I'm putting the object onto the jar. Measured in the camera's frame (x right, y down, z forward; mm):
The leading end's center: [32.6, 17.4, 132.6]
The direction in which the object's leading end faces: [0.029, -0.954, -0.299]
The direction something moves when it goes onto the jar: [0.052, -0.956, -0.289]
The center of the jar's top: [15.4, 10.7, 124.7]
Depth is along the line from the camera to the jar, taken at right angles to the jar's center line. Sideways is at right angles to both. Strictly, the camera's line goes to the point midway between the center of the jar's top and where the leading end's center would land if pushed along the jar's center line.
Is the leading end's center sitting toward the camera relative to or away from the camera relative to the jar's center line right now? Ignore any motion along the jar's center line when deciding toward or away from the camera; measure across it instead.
Away

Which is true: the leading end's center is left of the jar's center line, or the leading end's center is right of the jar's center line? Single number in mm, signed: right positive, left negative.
16.0

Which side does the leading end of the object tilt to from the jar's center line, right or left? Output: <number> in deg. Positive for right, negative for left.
-1

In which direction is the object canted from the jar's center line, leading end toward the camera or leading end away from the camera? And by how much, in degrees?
1° toward
